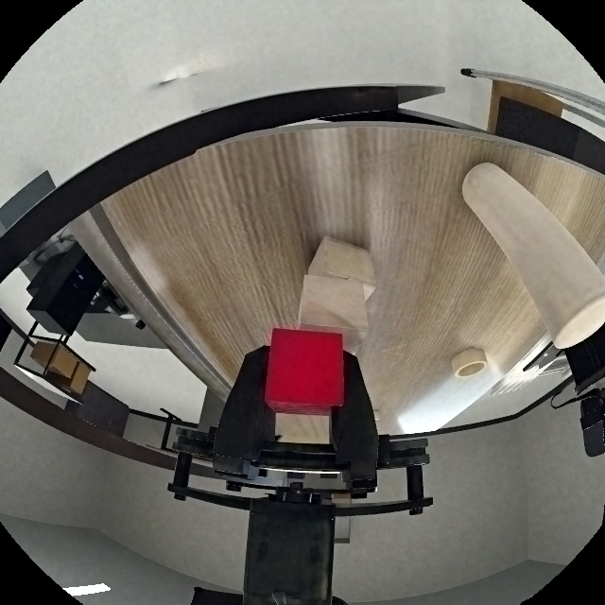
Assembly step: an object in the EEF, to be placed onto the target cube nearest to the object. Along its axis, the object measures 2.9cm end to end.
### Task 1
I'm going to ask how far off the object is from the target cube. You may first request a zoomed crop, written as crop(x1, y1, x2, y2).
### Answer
crop(190, 280, 390, 480)
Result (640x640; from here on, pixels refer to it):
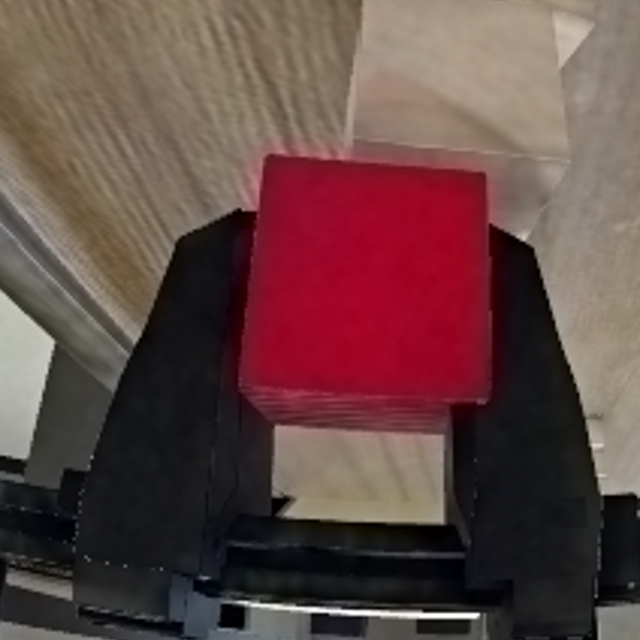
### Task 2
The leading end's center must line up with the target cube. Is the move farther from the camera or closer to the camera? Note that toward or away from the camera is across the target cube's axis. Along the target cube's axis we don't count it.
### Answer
farther
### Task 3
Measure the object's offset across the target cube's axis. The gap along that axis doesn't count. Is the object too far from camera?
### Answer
No
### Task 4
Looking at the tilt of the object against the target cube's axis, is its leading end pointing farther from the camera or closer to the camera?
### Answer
closer
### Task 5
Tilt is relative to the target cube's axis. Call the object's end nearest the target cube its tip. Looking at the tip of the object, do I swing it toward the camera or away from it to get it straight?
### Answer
Away
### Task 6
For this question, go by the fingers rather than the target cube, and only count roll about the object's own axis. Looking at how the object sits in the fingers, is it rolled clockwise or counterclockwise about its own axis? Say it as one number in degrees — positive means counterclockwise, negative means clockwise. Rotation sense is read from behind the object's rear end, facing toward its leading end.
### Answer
-7
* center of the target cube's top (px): [443, 208]
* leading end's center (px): [367, 208]
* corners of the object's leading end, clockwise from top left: [263, 152], [489, 171], [448, 250], [267, 236]
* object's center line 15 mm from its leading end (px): [361, 310]
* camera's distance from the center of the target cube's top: 12.0 cm
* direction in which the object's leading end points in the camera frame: [0.05, -0.84, 0.55]
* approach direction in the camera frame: [0.07, -0.76, 0.65]
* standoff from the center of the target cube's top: 3 mm
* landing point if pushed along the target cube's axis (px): [368, 190]
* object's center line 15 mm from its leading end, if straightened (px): [360, 305]
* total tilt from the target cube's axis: 7 deg
